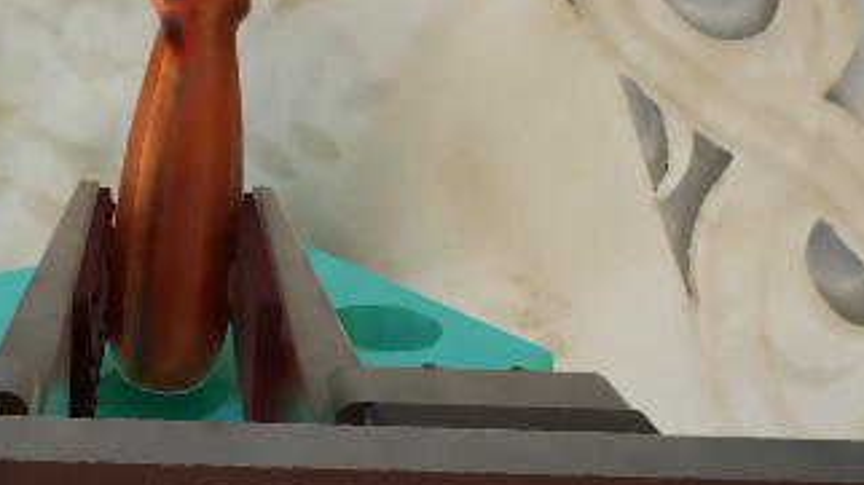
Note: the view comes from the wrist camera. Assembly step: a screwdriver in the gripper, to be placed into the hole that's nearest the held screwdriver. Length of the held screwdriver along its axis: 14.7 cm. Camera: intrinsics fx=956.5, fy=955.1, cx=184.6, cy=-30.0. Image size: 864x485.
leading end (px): (160, 387)
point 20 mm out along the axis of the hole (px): (160, 265)
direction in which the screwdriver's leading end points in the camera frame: [-0.10, 0.99, -0.10]
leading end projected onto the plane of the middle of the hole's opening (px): (160, 398)
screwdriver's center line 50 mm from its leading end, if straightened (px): (158, 66)

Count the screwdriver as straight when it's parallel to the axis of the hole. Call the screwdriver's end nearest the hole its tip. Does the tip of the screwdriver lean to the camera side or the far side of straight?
It leans to the camera side, by 7°.

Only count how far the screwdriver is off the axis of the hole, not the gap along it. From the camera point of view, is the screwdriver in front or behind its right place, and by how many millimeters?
In front, 2.8 mm

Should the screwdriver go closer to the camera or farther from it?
Farther
